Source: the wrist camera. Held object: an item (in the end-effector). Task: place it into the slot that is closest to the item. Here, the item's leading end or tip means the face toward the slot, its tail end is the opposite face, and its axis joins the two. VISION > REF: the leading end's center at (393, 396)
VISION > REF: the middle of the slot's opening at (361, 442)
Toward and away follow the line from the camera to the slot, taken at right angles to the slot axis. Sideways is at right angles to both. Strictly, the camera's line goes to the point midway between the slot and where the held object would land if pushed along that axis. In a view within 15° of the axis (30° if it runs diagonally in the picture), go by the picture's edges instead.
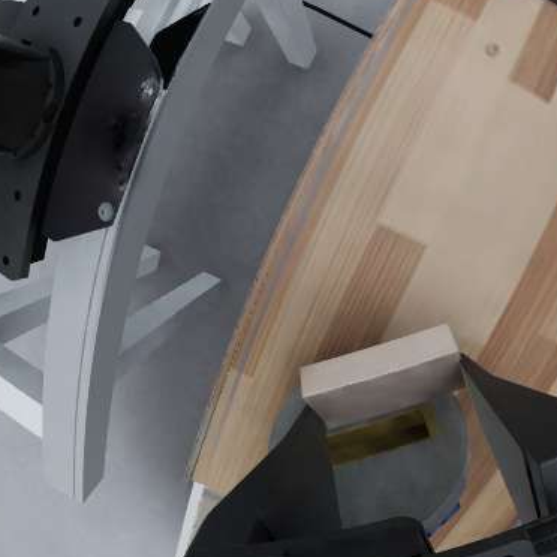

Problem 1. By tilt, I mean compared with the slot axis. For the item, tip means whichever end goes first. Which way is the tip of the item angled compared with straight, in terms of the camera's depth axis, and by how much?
Toward the camera, 3°
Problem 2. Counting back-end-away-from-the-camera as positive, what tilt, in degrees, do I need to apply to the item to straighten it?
-3 degrees
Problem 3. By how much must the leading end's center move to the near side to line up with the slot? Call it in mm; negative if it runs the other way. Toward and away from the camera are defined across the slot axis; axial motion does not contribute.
0.2
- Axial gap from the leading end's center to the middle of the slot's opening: 20.4 mm
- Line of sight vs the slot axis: 25°
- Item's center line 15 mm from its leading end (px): (384, 378)
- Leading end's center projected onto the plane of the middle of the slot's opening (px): (402, 415)
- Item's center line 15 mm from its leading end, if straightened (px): (385, 380)
